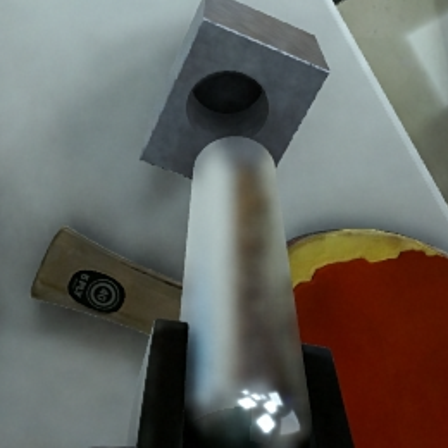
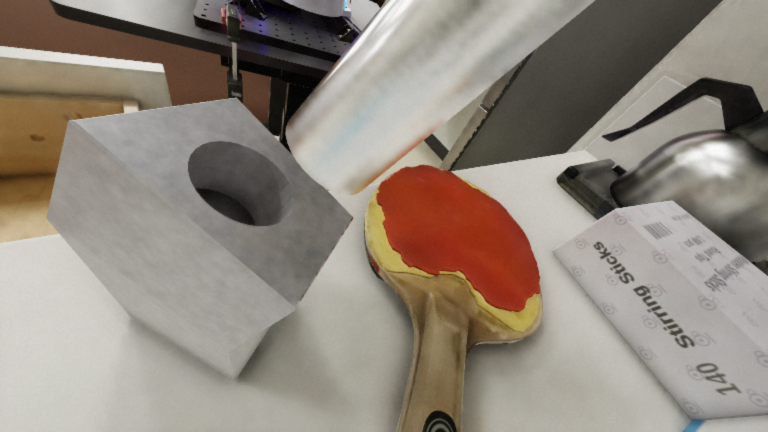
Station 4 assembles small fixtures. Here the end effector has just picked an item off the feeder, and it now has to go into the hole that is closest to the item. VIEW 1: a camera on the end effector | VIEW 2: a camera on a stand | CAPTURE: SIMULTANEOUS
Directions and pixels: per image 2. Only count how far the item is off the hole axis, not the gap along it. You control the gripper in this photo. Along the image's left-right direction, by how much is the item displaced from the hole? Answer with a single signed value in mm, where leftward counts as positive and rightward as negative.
-10.7 mm
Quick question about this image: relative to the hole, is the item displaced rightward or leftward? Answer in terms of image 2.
It's displaced rightward.
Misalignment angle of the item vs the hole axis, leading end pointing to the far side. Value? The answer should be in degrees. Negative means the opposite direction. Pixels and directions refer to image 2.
0
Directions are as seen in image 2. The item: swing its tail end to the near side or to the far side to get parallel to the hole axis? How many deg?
0°
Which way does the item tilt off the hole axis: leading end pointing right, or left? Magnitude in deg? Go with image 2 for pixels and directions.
1° left
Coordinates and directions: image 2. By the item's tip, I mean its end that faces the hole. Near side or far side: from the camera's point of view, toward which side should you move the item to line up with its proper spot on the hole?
Near side
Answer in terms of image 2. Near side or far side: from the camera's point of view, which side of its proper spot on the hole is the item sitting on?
Far side
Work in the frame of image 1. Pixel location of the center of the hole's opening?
(227, 108)
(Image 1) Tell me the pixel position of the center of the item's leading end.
(234, 169)
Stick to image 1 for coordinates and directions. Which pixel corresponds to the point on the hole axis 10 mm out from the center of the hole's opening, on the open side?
(227, 122)
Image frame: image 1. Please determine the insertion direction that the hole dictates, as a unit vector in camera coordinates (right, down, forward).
[-0.04, -0.40, 0.92]
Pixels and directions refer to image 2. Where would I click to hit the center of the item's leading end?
(325, 158)
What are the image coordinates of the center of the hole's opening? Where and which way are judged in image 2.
(248, 182)
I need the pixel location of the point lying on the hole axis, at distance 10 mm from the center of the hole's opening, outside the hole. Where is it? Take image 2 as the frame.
(266, 160)
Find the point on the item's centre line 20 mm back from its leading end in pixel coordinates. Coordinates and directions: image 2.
(377, 107)
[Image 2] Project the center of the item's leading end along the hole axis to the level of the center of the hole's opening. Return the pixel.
(287, 197)
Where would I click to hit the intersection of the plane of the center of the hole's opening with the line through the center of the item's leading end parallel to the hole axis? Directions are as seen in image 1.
(233, 138)
